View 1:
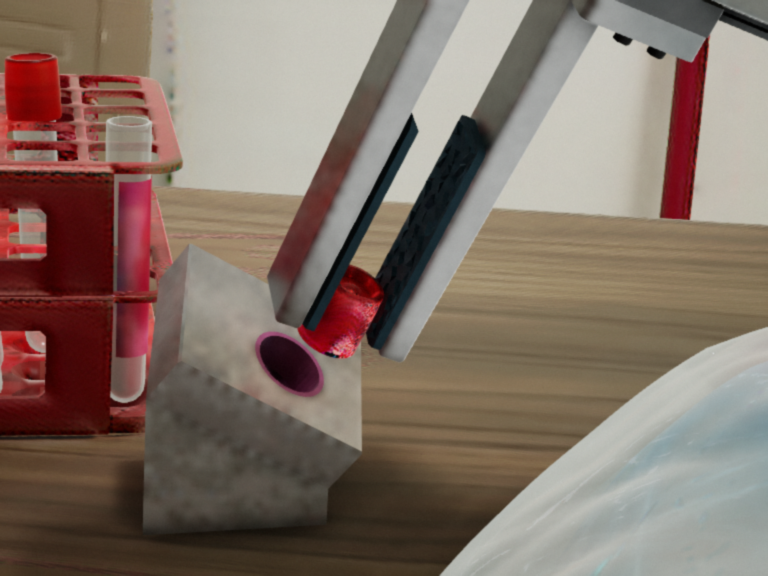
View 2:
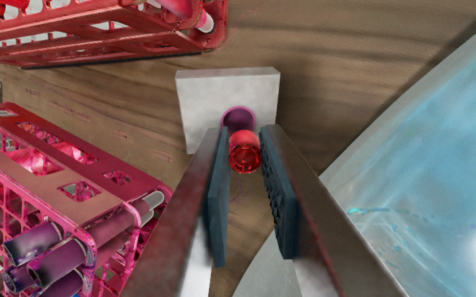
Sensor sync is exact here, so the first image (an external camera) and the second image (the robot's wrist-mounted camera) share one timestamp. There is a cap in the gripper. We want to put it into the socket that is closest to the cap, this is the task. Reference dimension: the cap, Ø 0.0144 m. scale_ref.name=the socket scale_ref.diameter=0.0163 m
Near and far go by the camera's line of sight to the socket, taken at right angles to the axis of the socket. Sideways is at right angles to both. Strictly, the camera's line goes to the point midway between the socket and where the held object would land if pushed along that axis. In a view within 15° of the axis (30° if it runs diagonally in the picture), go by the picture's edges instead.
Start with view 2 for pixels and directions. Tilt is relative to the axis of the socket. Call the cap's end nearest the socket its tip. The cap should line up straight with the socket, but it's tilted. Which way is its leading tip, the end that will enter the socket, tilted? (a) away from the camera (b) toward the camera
a

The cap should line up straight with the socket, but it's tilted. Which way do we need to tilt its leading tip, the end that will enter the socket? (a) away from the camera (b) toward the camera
b

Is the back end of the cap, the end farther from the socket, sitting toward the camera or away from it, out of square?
Toward the camera

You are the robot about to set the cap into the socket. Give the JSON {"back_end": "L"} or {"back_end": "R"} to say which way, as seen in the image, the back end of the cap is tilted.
{"back_end": "L"}

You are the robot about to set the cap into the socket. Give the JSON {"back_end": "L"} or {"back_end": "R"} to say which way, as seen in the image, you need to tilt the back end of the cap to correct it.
{"back_end": "R"}

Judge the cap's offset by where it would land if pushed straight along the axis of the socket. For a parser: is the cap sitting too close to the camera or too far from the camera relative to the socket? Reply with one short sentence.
It is too far from the camera.

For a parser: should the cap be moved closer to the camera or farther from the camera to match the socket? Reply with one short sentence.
It should be moved closer to the camera.

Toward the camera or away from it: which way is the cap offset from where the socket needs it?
Away
